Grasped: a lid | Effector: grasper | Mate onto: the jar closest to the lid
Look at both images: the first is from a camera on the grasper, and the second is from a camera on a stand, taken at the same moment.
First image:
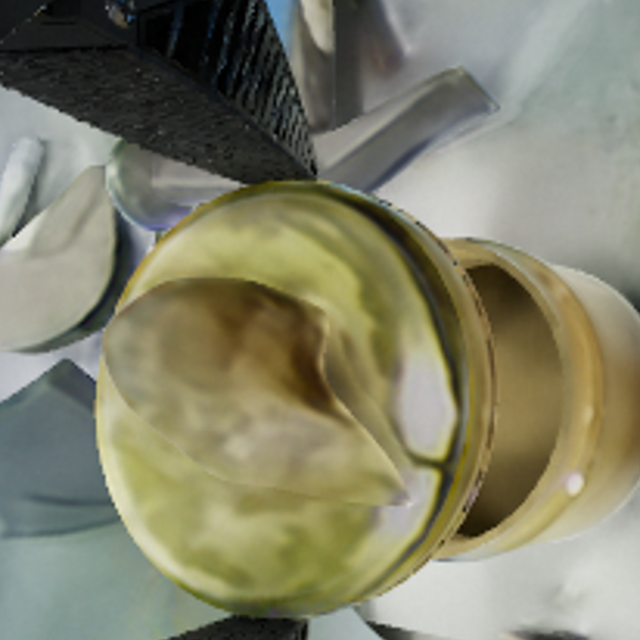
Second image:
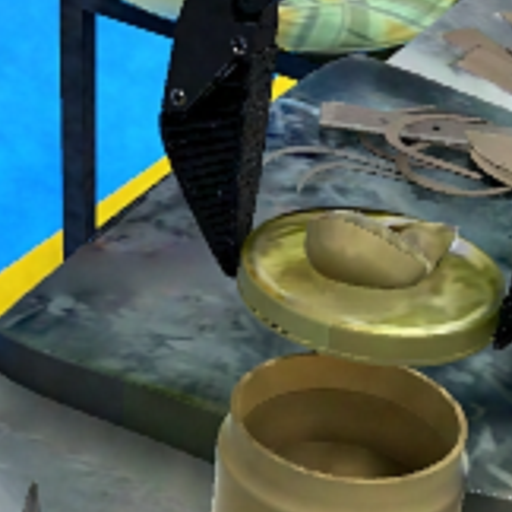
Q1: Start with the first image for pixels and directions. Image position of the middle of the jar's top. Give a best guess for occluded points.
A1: [422, 395]
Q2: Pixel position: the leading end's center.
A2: [305, 396]
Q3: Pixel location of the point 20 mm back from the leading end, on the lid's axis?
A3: [234, 395]
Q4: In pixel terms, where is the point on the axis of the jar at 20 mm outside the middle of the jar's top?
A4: [375, 394]
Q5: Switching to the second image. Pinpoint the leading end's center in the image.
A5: [370, 295]
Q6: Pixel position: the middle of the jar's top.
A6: [349, 412]
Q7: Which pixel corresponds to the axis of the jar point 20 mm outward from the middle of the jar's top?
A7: [357, 360]
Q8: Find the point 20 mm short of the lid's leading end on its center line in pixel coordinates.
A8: [380, 237]
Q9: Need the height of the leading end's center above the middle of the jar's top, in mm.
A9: 44.0
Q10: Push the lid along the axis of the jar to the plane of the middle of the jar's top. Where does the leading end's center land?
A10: [352, 412]
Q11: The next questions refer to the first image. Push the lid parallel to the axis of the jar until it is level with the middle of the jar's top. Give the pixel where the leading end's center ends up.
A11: [422, 399]
